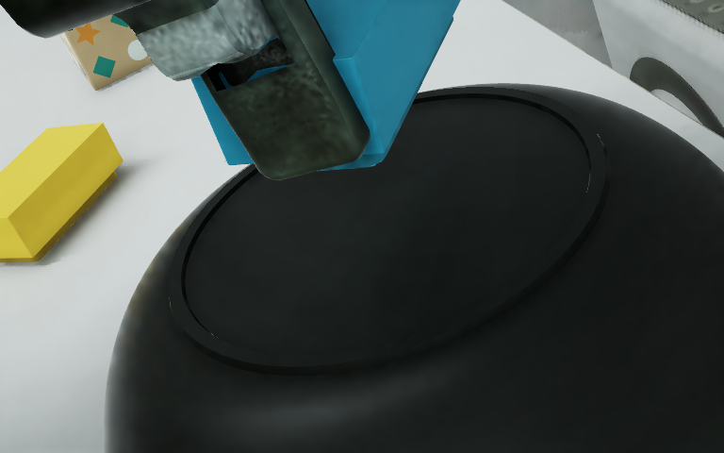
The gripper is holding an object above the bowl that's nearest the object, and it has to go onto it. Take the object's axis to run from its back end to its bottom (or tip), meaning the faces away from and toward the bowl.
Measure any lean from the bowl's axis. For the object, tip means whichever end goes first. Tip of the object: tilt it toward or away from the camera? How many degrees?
Toward, 2°
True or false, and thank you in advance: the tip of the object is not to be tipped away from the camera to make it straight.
True
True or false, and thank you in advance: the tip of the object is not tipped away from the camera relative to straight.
False
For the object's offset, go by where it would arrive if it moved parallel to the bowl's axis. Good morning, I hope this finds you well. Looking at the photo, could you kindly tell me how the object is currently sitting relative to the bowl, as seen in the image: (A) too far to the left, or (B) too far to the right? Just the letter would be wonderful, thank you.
B
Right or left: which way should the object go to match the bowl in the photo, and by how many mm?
Left, 5.7 mm
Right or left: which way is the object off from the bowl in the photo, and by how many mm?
Right, 5.7 mm
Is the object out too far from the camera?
Yes
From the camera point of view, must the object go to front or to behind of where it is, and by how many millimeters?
To front, 9.8 mm
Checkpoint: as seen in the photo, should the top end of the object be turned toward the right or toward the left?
left
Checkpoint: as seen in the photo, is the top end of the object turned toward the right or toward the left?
right
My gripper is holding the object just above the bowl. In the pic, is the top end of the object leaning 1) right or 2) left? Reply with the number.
1
